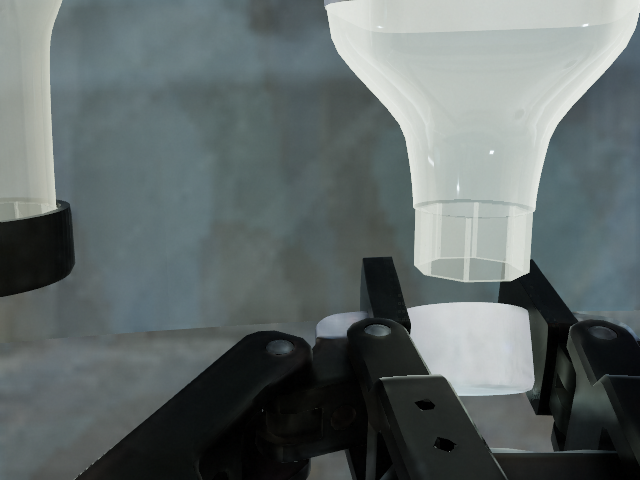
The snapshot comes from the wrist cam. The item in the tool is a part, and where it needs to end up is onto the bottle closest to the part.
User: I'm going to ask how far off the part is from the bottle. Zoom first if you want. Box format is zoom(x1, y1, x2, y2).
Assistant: zoom(310, 190, 560, 440)
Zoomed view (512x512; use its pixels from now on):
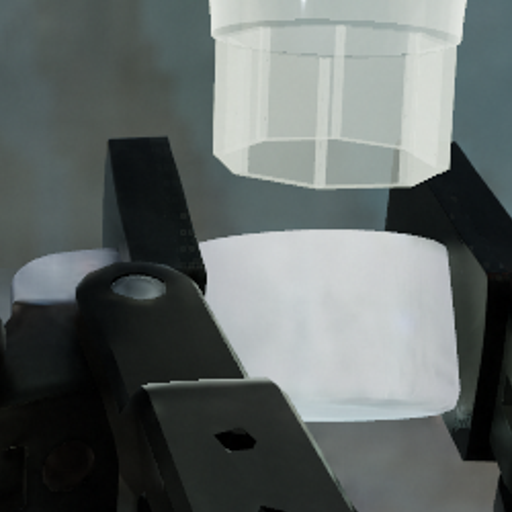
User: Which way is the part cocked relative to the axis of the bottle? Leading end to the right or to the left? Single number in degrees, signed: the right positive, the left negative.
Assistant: -6
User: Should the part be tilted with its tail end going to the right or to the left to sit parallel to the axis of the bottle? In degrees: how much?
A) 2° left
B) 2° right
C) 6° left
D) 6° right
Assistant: C
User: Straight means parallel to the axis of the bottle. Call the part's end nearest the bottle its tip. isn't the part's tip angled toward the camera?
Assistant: no
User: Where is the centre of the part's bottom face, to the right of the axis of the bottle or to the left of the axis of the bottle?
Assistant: left
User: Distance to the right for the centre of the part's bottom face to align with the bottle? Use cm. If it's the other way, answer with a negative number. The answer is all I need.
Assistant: +0.19
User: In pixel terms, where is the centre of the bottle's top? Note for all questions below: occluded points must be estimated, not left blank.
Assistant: (328, 161)
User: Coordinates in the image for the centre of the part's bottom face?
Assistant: (306, 257)
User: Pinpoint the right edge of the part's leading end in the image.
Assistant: (448, 253)
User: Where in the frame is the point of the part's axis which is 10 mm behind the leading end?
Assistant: (311, 347)
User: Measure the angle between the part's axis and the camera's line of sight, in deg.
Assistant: 80°
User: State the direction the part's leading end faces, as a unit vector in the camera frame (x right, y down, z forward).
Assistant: [0.01, -0.96, 0.29]
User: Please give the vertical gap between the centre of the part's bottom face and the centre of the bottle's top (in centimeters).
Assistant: 1.13 cm
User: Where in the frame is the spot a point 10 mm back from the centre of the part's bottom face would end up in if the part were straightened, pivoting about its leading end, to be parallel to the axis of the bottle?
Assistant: (302, 342)
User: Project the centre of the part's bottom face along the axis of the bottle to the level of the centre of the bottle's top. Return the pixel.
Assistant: (310, 158)
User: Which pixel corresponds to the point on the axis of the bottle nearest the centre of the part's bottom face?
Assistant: (323, 259)
